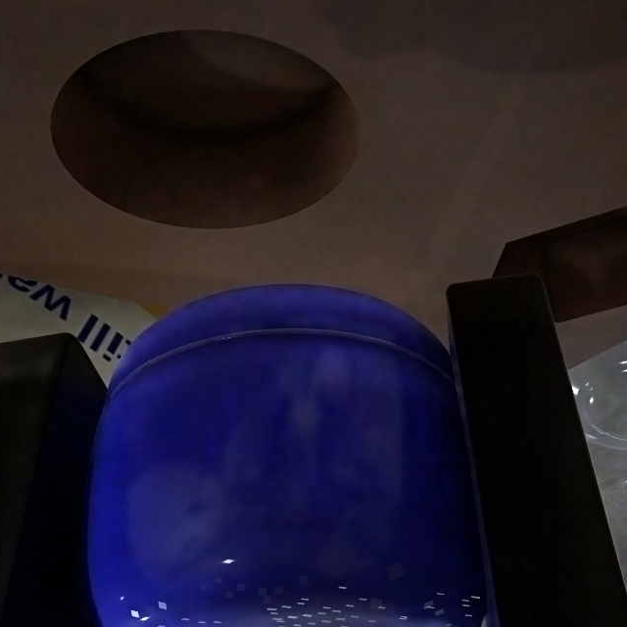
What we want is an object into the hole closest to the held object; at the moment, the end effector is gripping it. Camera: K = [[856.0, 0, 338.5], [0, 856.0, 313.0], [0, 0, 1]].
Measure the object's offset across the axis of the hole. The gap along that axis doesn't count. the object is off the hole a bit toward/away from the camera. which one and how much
toward, 4 mm
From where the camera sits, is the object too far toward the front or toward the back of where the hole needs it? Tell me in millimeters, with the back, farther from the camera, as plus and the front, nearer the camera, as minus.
-4 mm
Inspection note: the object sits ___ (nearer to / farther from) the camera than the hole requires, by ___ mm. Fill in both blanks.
Nearer to, 4 mm
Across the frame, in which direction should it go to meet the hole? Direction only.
left
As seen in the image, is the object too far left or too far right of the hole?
Too far right
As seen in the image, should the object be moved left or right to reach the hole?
Left
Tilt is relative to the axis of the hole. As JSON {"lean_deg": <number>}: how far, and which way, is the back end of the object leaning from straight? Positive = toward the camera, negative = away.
{"lean_deg": 8}
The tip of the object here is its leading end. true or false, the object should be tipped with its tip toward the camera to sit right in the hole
true
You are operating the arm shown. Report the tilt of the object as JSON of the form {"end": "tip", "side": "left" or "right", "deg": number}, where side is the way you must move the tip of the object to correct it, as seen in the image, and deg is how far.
{"end": "tip", "side": "left", "deg": 2}
